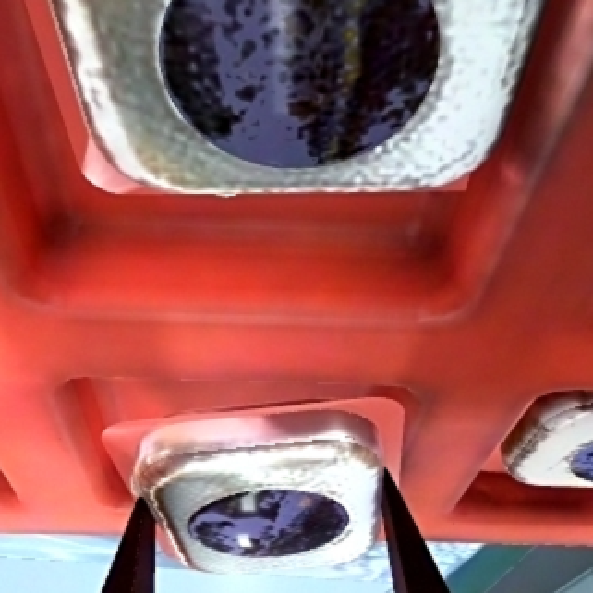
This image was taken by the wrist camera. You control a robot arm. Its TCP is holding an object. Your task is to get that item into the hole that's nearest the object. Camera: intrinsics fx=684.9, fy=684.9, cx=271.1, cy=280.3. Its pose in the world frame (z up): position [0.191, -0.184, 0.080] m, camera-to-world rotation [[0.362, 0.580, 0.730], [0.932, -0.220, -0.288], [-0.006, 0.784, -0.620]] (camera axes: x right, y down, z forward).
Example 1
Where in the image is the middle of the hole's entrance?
[238, 460]
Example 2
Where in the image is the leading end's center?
[266, 469]
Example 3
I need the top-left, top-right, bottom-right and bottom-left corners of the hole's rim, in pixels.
[49, 376], [429, 388], [367, 518], [103, 512]
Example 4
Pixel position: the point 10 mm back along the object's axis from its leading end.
[268, 526]
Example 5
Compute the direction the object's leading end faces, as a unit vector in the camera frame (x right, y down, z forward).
[-0.05, -0.73, 0.68]
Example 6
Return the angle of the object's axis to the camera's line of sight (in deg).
62°
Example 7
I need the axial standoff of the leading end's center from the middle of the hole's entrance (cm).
0.56 cm
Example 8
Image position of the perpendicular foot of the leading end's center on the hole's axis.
[237, 489]
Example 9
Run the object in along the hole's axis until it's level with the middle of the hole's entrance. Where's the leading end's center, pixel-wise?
[266, 440]
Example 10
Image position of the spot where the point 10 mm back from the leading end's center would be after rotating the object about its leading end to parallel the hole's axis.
[265, 528]
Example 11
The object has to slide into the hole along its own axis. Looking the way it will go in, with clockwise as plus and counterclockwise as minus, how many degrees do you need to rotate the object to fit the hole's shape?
+9°
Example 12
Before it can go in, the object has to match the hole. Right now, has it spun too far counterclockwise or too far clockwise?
counterclockwise
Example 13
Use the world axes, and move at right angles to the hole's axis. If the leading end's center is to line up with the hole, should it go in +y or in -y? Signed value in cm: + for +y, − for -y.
-0.82
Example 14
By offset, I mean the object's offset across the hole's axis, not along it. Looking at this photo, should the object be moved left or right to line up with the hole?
It should be moved left.
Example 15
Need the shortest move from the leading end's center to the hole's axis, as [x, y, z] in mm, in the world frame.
[6.5, -8.2, 0.0]
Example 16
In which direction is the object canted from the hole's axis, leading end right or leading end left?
Left
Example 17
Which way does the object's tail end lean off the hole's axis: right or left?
Right
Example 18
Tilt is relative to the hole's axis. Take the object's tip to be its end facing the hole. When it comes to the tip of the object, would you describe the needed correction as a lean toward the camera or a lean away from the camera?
Toward
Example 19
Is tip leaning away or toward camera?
away
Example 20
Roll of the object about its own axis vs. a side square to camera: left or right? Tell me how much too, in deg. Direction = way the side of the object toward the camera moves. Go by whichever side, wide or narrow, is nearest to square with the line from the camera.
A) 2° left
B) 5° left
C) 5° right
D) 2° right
B
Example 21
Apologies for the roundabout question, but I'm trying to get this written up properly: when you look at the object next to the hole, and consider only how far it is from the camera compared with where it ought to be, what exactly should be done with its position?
Move it farther from the camera
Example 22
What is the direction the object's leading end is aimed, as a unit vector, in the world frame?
[0.06, -0.08, -0.99]
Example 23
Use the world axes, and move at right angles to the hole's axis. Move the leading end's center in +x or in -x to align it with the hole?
+x
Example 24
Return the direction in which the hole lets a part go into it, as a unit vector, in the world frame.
[0.00, 0.00, -1.00]
